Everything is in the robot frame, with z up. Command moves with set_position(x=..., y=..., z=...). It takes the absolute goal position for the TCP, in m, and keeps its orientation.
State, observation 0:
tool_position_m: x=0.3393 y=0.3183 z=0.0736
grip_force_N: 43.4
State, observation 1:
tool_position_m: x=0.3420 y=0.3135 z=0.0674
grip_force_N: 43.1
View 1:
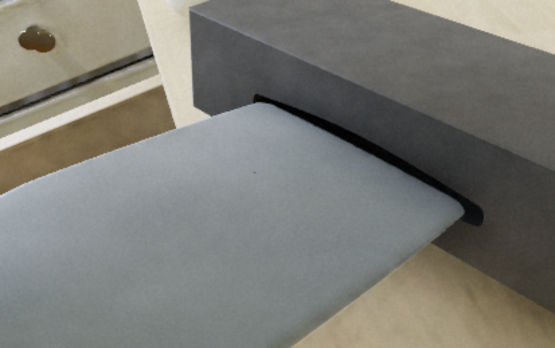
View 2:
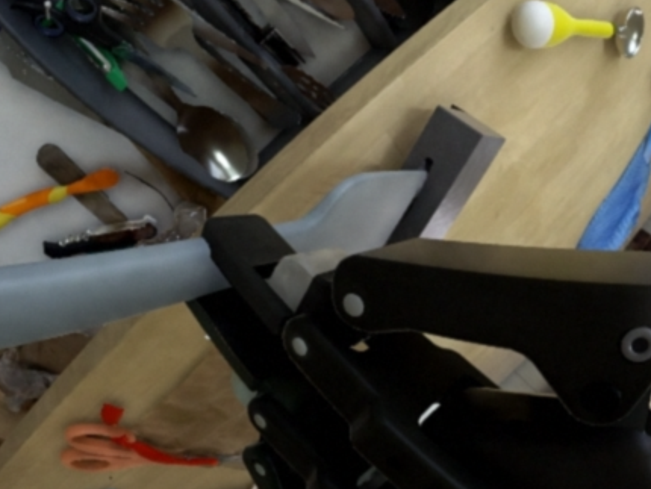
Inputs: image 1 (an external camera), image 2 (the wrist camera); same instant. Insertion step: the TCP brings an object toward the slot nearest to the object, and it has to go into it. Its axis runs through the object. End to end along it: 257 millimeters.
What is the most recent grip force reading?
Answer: 43.1 N

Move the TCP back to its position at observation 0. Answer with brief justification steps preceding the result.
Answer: Now at x=0.3420 y=0.3135 z=0.0674
Move by x=-0.0027 y=0.0048 z=0.0062
x: 0.3420 - 0.0027 = 0.3393
y: 0.3135 + 0.0048 = 0.3183
z: 0.0674 + 0.0062 = 0.0736
Answer: set_position(x=0.3393, y=0.3183, z=0.0736)
